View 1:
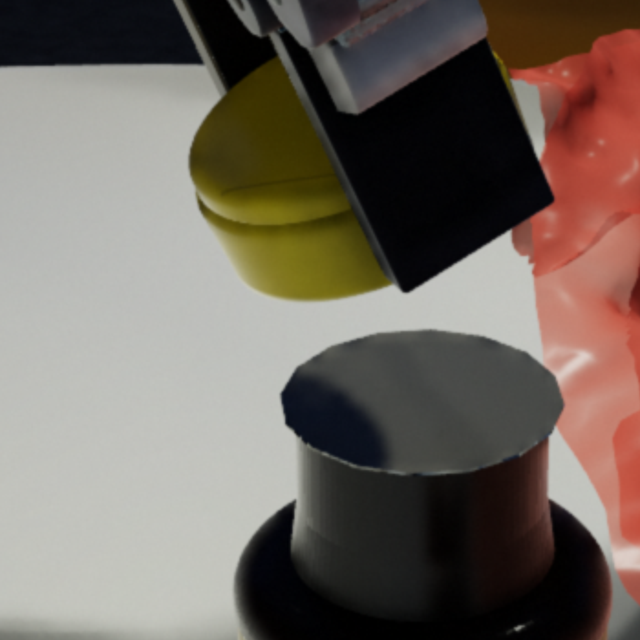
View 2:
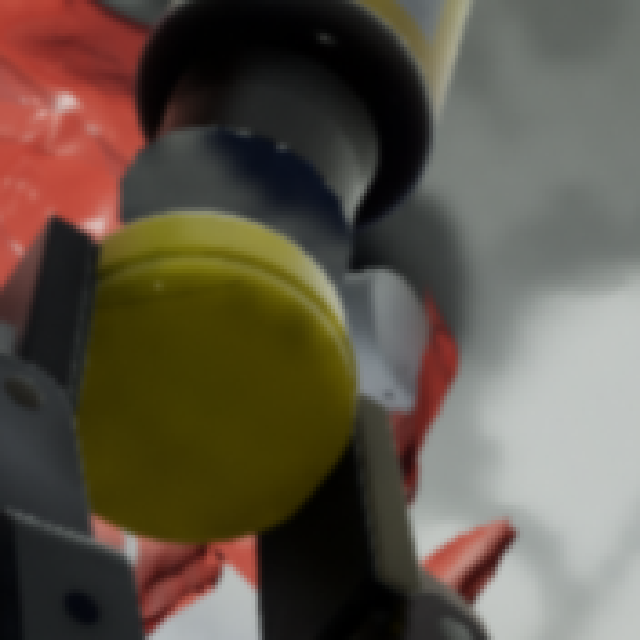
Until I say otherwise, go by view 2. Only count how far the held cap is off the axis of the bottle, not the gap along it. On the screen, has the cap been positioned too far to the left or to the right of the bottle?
It has been positioned too far to the right.
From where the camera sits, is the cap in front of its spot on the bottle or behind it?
in front
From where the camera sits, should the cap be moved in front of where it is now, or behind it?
behind
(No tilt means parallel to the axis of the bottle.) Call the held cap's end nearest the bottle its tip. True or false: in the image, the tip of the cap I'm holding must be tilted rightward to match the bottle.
True
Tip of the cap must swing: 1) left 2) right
2
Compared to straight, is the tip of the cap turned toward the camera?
No
